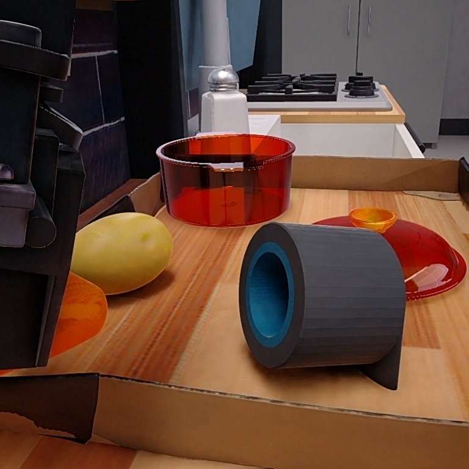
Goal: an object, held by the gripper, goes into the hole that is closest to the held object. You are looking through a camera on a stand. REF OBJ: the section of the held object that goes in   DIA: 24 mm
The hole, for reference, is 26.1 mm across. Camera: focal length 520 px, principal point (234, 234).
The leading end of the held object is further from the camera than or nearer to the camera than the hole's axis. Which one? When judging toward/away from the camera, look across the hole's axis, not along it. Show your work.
Leading end at (106, 311), hole at (267, 294)
Gap along the axis ≈ 49.9 mm
Pushed straight in, it lands at (277, 310)
Its miss has a component of 10.0 px nearer to the camera
Scale that way ≈ 1.55 px/mm
Offset = 10.0 / 1.55 = 6.5 mm
Final answer: nearer
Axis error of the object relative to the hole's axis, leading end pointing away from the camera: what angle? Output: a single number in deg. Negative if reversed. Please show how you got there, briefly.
If it were straight, the object would be seen about 80° from end-on
It's seen about 76° from end-on
Its tail end leans 80 - 76 = 4° nearer to the camera, so its leading end points further from the camera
Final answer: 4
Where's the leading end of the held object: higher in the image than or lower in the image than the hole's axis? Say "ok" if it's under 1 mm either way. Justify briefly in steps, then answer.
Leading end at (106, 311), hole at (267, 294)
Gap along the axis ≈ 49.9 mm
Pushed straight in, it lands at (277, 310)
Its miss has a component of 16.2 px toward the bottom of the picture
Scale that way ≈ 3.35 px/mm
Offset = 16.2 / 3.35 = 4.8 mm
Final answer: lower
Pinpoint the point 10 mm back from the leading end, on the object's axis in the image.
(65, 310)
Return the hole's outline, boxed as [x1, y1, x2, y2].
[249, 251, 288, 337]
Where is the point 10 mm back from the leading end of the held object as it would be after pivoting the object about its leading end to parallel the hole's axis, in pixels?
(65, 311)
